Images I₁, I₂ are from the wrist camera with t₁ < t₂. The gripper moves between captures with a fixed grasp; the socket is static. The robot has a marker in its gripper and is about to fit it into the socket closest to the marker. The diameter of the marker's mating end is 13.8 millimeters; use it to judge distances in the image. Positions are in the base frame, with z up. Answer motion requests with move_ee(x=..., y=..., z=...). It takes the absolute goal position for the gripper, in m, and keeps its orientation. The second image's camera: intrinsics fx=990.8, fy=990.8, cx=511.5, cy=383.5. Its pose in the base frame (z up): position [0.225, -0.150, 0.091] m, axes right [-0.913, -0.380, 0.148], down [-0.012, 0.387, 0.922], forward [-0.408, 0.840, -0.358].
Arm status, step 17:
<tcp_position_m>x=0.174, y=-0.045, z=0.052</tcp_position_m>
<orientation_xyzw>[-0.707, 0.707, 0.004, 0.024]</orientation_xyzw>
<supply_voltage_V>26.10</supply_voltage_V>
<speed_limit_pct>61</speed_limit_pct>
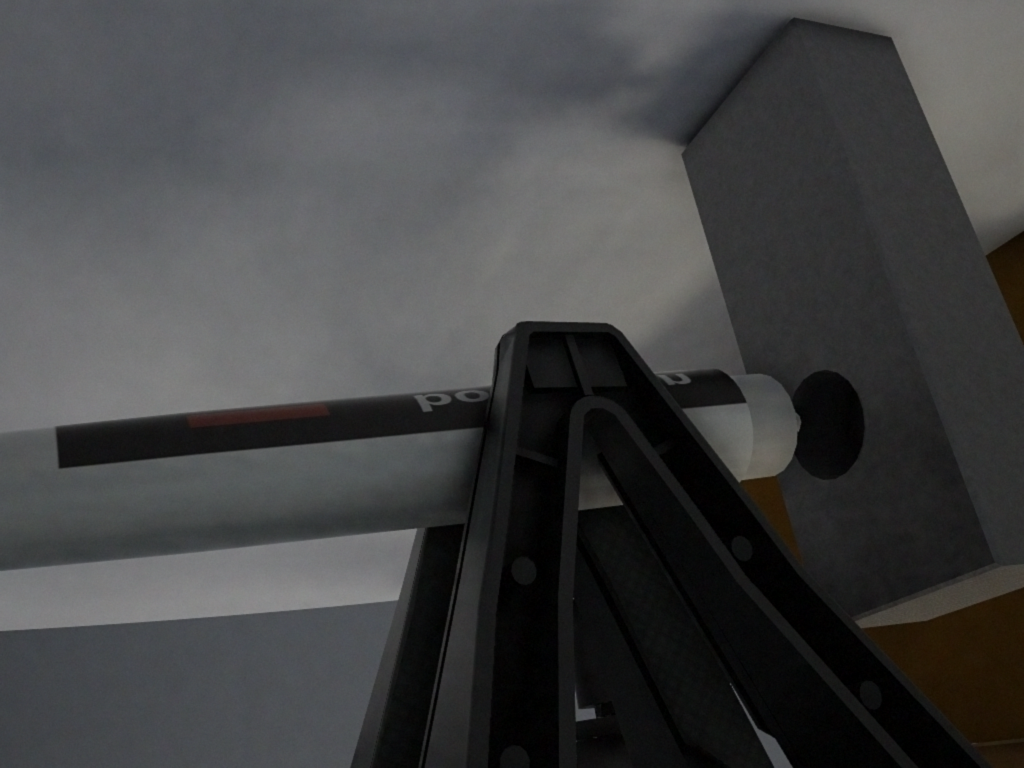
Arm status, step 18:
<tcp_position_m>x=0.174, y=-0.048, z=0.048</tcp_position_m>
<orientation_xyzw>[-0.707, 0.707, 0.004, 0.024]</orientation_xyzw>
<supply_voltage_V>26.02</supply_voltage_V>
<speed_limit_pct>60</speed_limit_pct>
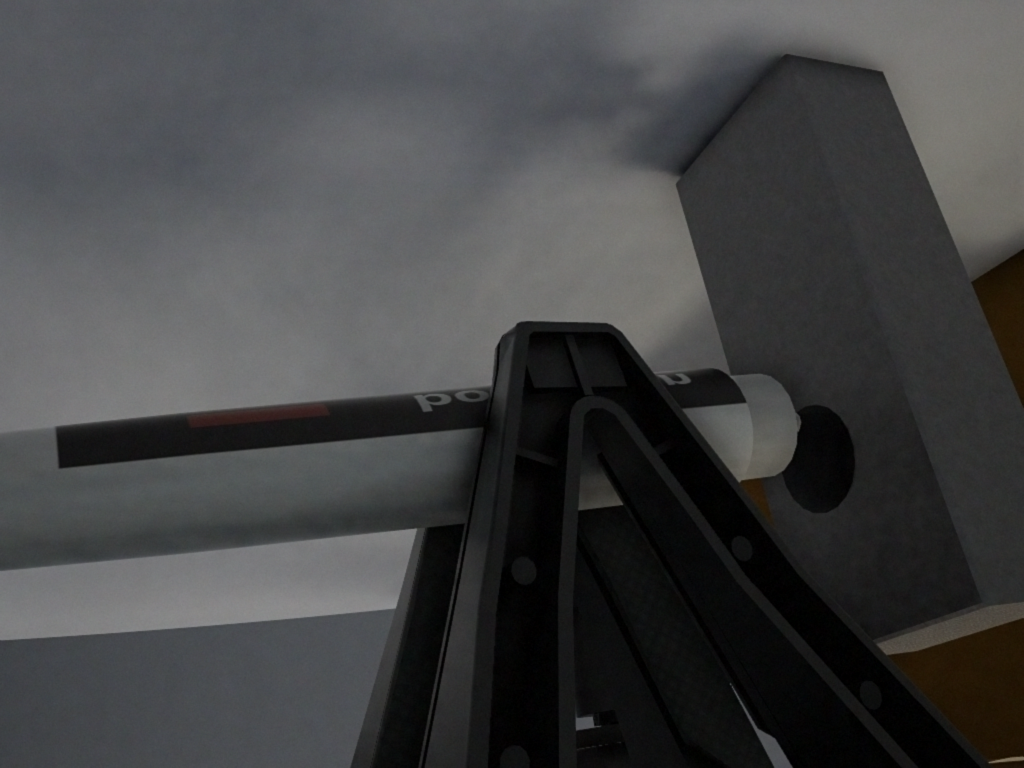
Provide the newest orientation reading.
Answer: [-0.707, 0.707, 0.004, 0.024]
